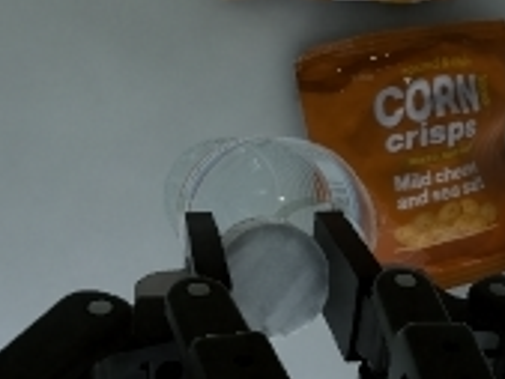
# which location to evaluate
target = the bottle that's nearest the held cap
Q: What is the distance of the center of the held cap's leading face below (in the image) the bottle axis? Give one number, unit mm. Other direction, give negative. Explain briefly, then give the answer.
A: Leading end at (262, 271), bottle at (312, 247)
Gap along the axis ≈ 25.2 mm
Pushed straight on, it lands at (243, 254)
Its miss has a component of 5.0 px toward the bottom of the picture
Scale that way ≈ 3.41 px/mm
Offset = 5.0 / 3.41 = 1.5 mm
So: 1.5
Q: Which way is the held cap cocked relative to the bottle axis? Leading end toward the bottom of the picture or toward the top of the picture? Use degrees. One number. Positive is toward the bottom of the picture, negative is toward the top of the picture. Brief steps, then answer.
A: Leading end at (262, 271)
10 mm back along its center line: (270, 279)
If it were straight, that would be at (271, 280)
The difference has a component of 0.8 px toward the top of the picture
At about 4.12 px/mm, that's 0.8 / 4.12 = 0.2 mm
Its rear end leans asin(0.2 / 10) = 1° that way, so its leading end points toward the bottom of the picture
So: 1
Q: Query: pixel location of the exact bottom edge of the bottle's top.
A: (310, 297)
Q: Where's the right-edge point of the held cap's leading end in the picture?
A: (317, 270)
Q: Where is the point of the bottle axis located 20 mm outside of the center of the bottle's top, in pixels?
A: (334, 259)
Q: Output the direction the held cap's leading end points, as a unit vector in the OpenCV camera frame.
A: [-0.03, -0.02, 1.00]
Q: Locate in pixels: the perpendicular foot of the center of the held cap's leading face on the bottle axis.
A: (340, 263)
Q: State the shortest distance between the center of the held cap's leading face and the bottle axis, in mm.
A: 20.6 mm
